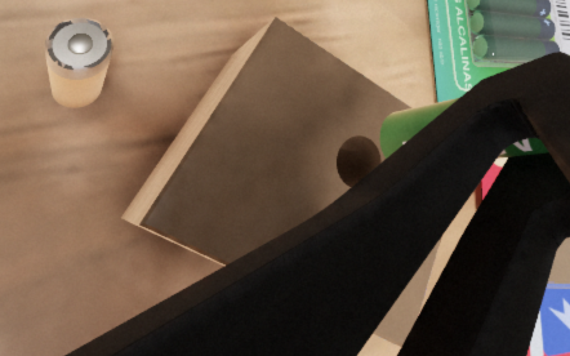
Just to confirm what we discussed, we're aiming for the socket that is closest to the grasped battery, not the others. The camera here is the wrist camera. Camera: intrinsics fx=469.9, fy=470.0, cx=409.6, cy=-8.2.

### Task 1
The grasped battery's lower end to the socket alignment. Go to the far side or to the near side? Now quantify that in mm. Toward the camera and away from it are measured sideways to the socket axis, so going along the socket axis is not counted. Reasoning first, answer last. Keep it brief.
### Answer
Leading end at (397, 140), socket at (359, 161)
Gap along the axis ≈ 26.3 mm
Pushed straight in, it lands at (337, 150)
Its miss has a component of 20.9 px to the near side
Scale that way ≈ 3.87 px/mm
Offset = 20.9 / 3.87 = 5.4 mm
Answer: 5.4 mm to the far side
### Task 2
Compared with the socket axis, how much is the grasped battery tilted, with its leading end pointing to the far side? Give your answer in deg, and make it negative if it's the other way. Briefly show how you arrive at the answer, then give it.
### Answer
If it were straight, the grasped battery would be seen about 33° from end-on
It's seen about 45° from end-on
Its tail end leans 45 - 33 = 12° to the far side, so its leading end points to the near side
Answer: -12
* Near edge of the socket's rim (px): (336, 165)
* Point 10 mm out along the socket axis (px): (380, 159)
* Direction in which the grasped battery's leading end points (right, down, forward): [-0.72, 0.31, 0.62]
